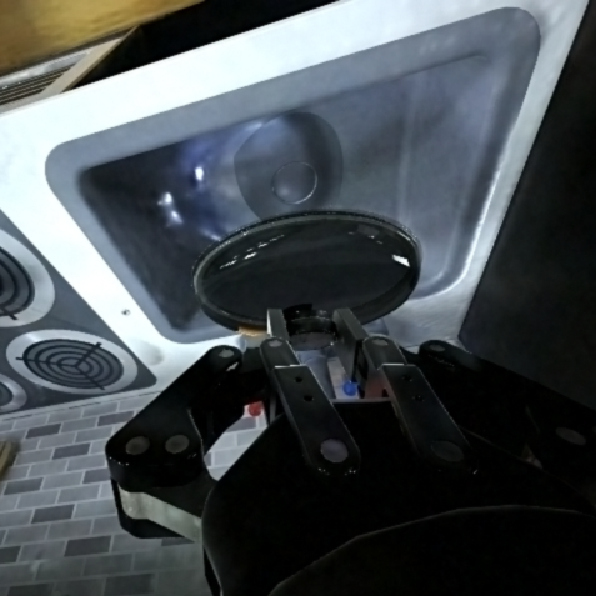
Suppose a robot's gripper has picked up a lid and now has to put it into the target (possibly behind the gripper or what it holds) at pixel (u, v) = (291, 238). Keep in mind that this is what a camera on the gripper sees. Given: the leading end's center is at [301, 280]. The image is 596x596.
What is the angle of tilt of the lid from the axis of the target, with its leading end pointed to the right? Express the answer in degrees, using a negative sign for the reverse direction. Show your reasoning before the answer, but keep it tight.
Leading end at [301, 280]
30 mm back along its center line: [307, 332]
If it were straight, that would be at [312, 323]
The difference has a component of 6.5 px to the left
At about 2.03 px/mm, that's 6.5 / 2.03 = 3.2 mm
Its rear end leans asin(3.2 / 30) = 6° that way, so its leading end points to the right
Answer: 6
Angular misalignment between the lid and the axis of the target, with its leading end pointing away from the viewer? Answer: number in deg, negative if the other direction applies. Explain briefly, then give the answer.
If it were straight, the lid would be seen about 45° from end-on
It's seen about 62° from end-on
Its rear end leans 62 - 45 = 17° away from the viewer, so its leading end points toward the viewer
Answer: -17
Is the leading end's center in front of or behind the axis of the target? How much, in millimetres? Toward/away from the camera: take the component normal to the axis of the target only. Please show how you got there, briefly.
Leading end at [301, 280], target at [291, 238]
Gap along the axis ≈ 50.8 mm
Pushed straight in, it lands at [288, 227]
Its miss has a component of 11.9 px toward the viewer
Scale that way ≈ 1.21 px/mm
Offset = 11.9 / 1.21 = 9.8 mm
Answer: 9.8 mm in front
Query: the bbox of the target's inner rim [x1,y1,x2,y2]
[67, 42, 513, 337]
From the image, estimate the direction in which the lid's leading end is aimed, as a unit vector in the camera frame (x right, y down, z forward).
[-0.03, -0.90, 0.43]
